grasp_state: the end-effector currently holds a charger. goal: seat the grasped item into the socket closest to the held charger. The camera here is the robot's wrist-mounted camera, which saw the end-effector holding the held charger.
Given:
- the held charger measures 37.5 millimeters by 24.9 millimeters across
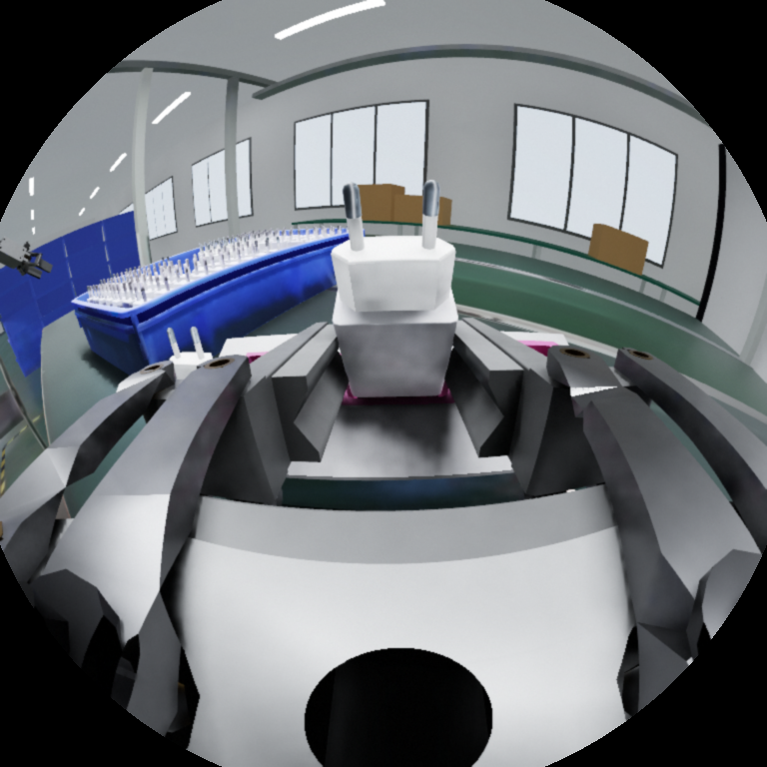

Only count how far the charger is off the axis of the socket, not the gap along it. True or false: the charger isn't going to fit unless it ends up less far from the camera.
False
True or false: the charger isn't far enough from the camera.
True
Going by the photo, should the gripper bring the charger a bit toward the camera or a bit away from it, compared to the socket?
A bit away from the camera, 3 mm.
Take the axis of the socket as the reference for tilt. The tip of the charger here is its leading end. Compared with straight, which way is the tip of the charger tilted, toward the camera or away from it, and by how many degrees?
Away from the camera, 3°
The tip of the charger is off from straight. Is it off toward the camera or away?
away
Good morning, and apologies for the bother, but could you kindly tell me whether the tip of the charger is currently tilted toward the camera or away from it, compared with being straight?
Away
